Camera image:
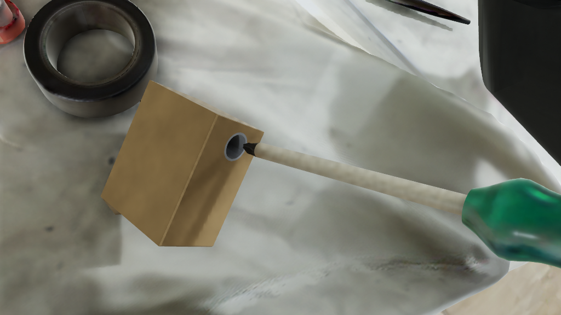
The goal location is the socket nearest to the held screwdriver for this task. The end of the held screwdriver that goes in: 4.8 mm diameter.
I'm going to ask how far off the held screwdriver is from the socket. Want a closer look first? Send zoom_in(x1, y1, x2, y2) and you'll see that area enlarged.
zoom_in(200, 100, 340, 240)
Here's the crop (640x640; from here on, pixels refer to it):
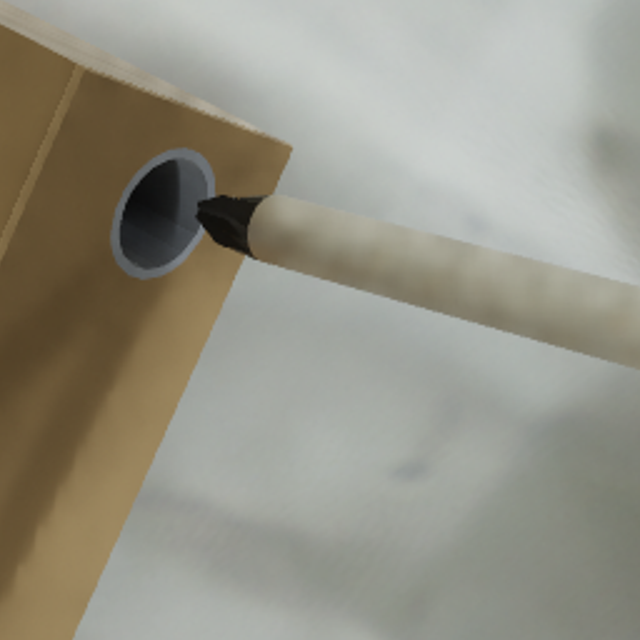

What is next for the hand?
Tilt the held screwdriver's back end 9° down in the image and 7° away from the camera, pivoting on its leading end. Move the held screwdriver 1.6 mm down in the image. Then guide it straight in.
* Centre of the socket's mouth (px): [164, 214]
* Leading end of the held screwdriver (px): [202, 209]
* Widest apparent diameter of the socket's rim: 119 px
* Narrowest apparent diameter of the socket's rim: 76 px
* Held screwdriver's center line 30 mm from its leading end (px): [539, 302]
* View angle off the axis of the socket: 50°
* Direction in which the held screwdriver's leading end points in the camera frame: [-0.74, -0.21, 0.65]
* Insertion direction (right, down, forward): [-0.73, -0.39, 0.56]
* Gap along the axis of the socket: 2.0 mm
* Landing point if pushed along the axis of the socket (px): [182, 199]
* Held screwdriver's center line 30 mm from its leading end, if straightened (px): [533, 389]
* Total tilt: 11°
